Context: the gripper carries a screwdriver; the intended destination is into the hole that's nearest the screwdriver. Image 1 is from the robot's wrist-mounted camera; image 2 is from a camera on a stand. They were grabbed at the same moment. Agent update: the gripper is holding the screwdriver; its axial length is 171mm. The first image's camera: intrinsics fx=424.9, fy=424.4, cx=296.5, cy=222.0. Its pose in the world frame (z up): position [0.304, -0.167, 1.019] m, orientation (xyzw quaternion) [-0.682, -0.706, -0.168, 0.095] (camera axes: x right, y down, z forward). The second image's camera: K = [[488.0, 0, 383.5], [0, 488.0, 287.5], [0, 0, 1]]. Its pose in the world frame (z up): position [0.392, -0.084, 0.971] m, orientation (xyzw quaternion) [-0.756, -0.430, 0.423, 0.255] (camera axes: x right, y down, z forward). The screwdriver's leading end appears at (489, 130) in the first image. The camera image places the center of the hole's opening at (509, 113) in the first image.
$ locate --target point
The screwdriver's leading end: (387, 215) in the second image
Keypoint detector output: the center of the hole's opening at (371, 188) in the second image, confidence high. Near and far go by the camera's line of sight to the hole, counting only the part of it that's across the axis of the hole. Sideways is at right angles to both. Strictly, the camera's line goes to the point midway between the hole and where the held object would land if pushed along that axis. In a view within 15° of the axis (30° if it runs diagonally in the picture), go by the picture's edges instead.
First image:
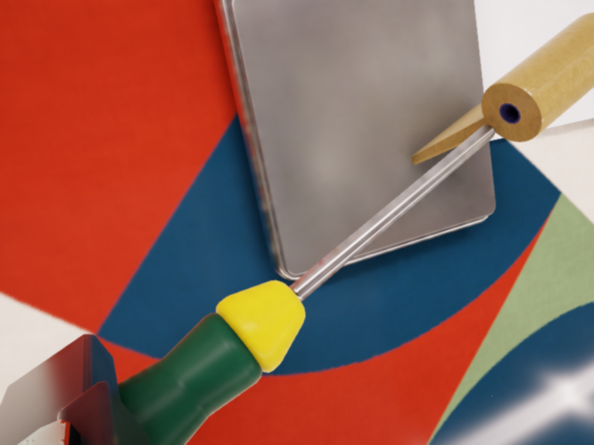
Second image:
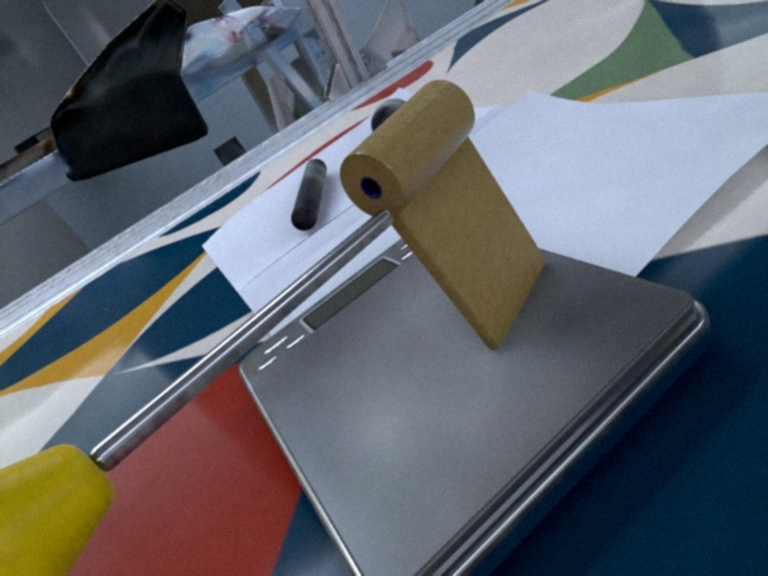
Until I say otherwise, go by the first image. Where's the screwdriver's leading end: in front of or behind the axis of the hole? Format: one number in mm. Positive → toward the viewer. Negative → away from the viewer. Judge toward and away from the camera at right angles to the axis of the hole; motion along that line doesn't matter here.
-7.3
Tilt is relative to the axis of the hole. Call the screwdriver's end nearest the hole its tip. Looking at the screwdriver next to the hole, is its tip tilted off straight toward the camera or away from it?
Its tip is tilted off away from the camera.
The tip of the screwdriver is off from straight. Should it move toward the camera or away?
toward
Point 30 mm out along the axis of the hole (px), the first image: (432, 176)
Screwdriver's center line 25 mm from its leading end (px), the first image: (433, 177)
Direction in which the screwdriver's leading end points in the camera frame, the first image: [0.75, -0.57, 0.34]
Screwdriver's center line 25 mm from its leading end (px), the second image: (317, 275)
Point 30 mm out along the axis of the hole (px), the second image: (291, 269)
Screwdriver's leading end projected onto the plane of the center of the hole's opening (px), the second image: (392, 210)
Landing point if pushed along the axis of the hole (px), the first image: (494, 126)
